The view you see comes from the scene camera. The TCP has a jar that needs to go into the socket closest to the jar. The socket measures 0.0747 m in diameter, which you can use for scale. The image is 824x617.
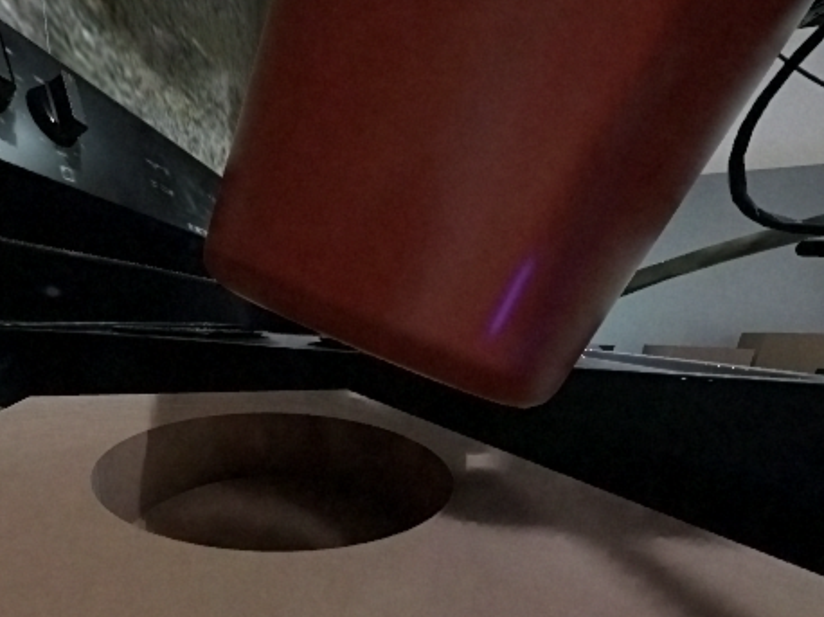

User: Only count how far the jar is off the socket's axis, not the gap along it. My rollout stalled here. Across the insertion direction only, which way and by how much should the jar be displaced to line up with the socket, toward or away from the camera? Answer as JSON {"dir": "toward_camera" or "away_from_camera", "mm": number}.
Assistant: {"dir": "toward_camera", "mm": 3.1}

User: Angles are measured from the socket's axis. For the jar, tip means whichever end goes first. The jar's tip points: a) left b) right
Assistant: a

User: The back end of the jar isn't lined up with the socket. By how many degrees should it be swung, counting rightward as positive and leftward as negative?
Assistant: -20°

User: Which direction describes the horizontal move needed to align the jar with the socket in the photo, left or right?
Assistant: Left

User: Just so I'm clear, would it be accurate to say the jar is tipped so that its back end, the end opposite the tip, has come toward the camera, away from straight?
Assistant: Yes

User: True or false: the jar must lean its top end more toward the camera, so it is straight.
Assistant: False

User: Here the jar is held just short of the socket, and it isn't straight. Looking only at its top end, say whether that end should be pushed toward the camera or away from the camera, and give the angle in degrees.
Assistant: Away from the camera, 3°
